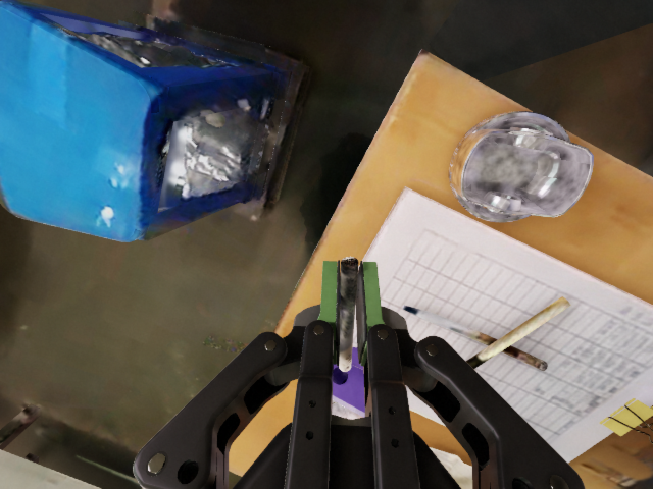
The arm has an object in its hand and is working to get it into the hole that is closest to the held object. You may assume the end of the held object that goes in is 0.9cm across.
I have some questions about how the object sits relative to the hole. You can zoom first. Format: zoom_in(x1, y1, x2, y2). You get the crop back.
zoom_in(280, 320, 390, 430)
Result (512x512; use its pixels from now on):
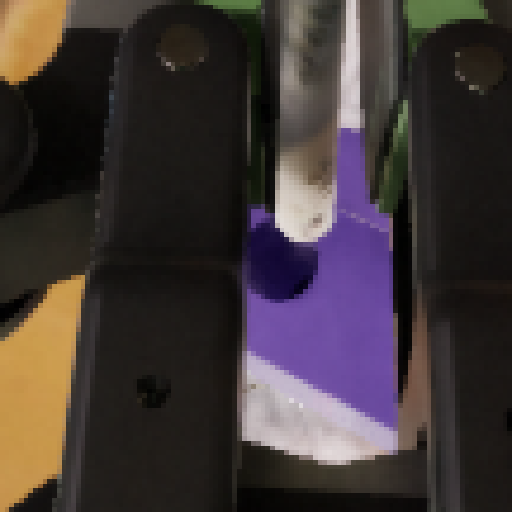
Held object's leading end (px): [303, 213]
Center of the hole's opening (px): [278, 258]
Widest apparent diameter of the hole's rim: 85 px
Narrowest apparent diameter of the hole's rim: 78 px
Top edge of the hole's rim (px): [277, 216]
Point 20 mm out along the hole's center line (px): [252, 226]
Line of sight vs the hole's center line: 17 deg
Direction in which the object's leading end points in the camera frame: [0.02, 0.77, 0.64]
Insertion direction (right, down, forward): [0.23, 0.58, 0.78]
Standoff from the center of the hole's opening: 12.5 mm
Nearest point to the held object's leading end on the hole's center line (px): [262, 239]
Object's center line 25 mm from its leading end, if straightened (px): [270, 165]
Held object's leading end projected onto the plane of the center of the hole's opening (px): [318, 234]
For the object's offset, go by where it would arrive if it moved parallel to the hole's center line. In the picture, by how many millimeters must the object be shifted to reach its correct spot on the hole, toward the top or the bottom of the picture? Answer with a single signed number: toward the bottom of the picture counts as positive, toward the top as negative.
+3.3 mm
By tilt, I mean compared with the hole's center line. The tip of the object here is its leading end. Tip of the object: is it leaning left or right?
Left.
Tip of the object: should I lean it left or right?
Right.
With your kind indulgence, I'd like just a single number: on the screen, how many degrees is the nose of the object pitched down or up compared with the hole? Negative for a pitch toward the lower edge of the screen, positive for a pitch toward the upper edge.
-14°
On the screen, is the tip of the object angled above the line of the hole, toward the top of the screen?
No
